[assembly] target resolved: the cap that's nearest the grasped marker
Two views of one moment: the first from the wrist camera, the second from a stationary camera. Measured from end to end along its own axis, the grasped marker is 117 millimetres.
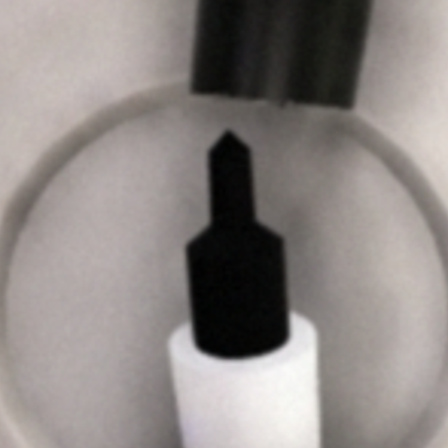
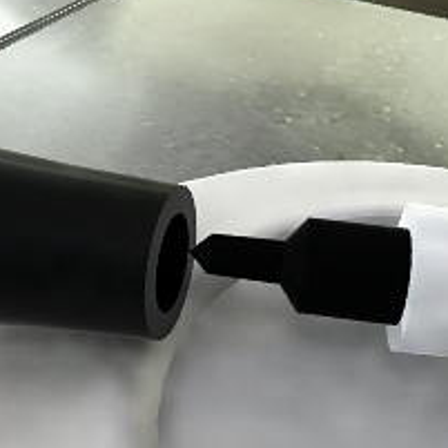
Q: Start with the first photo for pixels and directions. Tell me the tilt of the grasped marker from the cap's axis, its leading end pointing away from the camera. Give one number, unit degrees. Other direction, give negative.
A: -4.6

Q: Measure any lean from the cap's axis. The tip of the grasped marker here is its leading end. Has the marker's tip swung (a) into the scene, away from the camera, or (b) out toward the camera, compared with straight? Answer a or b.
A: b

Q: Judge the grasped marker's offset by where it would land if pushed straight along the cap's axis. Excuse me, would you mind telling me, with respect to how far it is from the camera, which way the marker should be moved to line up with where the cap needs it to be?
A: Farther from the camera

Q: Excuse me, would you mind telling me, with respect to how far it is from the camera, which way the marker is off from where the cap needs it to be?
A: Too near the camera

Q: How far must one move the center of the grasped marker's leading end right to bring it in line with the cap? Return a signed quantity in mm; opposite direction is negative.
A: 4

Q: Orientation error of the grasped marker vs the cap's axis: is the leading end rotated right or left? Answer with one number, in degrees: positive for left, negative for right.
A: 8.4
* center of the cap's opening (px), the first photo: x=271, y=100
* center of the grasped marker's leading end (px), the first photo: x=228, y=128
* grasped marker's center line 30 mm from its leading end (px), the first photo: x=248, y=410
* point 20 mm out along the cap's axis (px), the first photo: x=251, y=293
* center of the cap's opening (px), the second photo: x=173, y=262
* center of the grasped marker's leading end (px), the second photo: x=188, y=250
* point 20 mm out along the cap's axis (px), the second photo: x=362, y=291
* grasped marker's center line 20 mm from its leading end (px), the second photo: x=391, y=275
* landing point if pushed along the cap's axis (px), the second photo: x=157, y=246
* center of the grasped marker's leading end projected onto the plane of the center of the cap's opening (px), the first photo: x=231, y=96

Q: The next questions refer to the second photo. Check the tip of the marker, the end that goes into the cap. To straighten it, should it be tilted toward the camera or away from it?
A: Away from it

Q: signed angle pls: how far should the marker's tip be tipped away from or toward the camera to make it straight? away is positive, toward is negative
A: +9.5°
